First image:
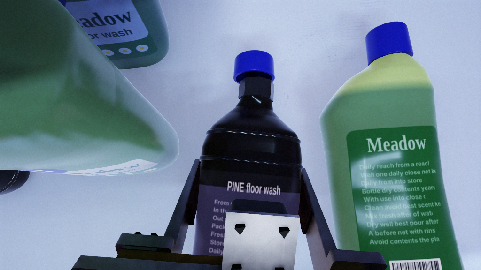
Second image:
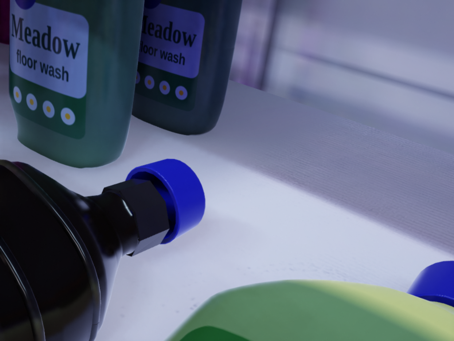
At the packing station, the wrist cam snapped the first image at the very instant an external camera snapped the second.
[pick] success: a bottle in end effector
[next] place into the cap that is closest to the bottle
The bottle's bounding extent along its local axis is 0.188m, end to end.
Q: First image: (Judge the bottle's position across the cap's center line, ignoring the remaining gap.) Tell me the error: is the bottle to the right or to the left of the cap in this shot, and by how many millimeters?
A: To the right, 2 millimeters
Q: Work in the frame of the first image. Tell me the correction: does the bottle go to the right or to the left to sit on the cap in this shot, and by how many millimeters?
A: To the left, 2 millimeters
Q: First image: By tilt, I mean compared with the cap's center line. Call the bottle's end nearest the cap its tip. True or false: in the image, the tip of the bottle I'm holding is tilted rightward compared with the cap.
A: True
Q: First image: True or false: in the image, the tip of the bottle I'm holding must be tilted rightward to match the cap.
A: False
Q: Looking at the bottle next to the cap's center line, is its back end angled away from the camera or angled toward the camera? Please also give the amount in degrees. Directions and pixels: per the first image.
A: 0 degrees
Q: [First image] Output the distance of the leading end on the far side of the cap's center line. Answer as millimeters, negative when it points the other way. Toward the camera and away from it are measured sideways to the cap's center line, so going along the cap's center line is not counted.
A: 0
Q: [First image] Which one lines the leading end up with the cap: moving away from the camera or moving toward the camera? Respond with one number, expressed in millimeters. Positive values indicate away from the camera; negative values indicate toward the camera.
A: 0
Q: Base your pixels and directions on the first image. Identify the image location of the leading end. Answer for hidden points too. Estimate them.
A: [257, 83]
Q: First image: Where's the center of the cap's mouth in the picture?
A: [253, 79]
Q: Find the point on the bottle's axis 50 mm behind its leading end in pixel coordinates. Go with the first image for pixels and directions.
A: [251, 146]
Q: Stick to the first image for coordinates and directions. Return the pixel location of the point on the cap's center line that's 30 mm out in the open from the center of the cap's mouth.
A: [253, 115]
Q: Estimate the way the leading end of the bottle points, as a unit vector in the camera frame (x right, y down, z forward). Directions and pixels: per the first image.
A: [0.09, -0.98, 0.17]
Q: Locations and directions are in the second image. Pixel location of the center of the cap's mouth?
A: [150, 206]
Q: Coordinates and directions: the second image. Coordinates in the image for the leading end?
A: [147, 210]
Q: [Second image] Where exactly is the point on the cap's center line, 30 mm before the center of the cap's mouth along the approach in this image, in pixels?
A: [86, 233]
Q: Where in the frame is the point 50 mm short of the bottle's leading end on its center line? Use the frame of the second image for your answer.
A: [20, 257]
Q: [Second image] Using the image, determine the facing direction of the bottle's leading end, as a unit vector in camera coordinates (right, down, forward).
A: [0.69, -0.24, 0.69]
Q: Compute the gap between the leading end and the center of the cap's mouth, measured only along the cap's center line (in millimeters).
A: 4 mm
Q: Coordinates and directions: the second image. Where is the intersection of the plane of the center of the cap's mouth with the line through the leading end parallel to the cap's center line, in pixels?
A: [154, 207]
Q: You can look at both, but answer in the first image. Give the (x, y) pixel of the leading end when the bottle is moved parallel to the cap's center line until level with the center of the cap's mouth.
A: [257, 78]
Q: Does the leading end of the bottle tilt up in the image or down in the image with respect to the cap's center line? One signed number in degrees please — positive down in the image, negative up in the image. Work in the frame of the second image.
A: +3
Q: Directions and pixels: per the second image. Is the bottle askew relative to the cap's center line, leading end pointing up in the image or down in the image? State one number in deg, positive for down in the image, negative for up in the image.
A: +3
